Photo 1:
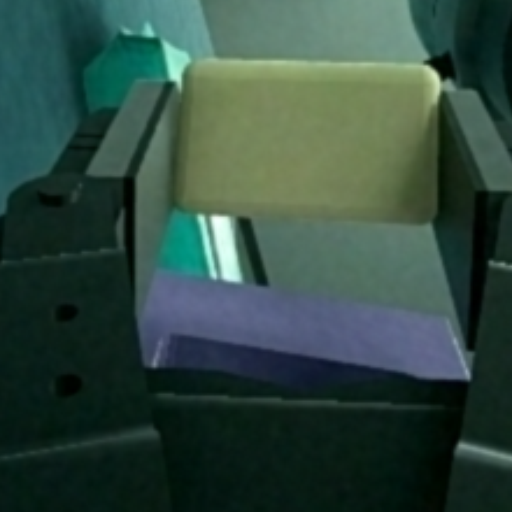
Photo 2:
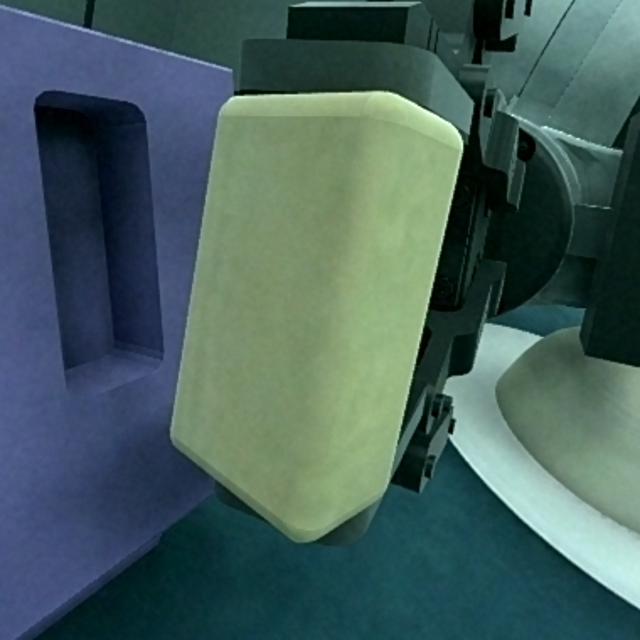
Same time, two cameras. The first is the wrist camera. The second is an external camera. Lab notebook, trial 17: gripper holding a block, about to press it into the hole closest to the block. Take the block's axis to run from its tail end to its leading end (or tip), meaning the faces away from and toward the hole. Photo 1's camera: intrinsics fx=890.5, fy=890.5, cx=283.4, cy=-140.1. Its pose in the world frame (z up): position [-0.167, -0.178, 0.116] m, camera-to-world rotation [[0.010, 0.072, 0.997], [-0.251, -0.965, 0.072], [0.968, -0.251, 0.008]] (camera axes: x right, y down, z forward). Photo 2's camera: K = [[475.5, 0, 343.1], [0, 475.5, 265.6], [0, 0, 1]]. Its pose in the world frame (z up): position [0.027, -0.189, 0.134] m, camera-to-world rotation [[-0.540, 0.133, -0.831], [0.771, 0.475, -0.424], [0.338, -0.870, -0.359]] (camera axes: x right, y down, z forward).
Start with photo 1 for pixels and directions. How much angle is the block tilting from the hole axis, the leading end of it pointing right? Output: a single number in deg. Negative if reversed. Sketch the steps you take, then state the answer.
Leading end at (304, 214)
20 mm back along its center line: (306, 89)
If it were straight, that would be at (324, 93)
The difference has a component of 18.4 px left
At about 5.98 px/mm, that's 18.4 / 5.98 = 3.1 mm
Its tail end leans asin(3.1 / 20) = 9° that way, so its leading end points right
Final answer: 9
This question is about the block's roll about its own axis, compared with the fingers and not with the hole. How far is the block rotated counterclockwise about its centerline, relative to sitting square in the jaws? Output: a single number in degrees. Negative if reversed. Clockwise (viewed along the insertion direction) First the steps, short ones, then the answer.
Across its leading end, its midline runs from (180, 208) to (434, 220)
Square in the fingers, that would run from (177, 211) to (433, 217)
So it's rolled about 6° clockwise
Final answer: -6
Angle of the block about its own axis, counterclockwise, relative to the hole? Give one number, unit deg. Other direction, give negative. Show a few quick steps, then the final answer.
Across its leading end, its midline runs from (180, 208) to (434, 220)
Matched to the hole, that would run from (177, 211) to (432, 217)
So it's rolled about 8° clockwise
Final answer: -8
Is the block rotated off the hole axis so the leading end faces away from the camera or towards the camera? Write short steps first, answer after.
If it were straight, the block would be seen about 71° from end-on
It's seen about 80° from end-on
Its tail end leans 80 - 71 = 9° away from the camera, so its leading end points towards the camera
Final answer: Towards
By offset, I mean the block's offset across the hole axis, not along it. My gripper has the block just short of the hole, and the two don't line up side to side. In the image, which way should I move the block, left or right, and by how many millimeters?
Right, 2.2 mm
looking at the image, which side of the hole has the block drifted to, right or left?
left
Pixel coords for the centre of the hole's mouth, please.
(291, 380)
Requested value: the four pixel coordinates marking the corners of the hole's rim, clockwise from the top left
(162, 331), (420, 375), (437, 435), (146, 386)
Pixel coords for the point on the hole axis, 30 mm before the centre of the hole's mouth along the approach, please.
(321, 197)
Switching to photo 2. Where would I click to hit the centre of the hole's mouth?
(108, 248)
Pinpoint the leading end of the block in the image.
(237, 277)
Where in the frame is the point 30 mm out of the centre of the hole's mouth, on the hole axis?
(254, 261)
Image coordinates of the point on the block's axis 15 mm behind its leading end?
(321, 311)
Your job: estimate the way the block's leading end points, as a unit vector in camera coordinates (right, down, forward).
[-0.75, -0.24, 0.61]
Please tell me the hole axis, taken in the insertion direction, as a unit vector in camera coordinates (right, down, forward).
[-0.86, -0.08, 0.51]
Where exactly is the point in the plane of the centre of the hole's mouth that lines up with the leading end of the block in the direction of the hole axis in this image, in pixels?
(110, 262)
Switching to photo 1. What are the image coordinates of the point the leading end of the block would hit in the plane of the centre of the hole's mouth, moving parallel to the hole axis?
(278, 378)
